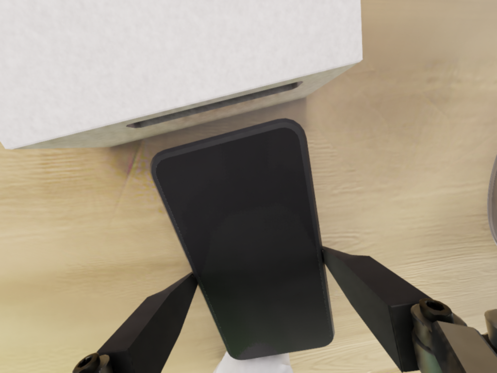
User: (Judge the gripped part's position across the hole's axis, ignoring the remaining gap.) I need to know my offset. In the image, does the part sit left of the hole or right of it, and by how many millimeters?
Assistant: Left of it, 2 mm
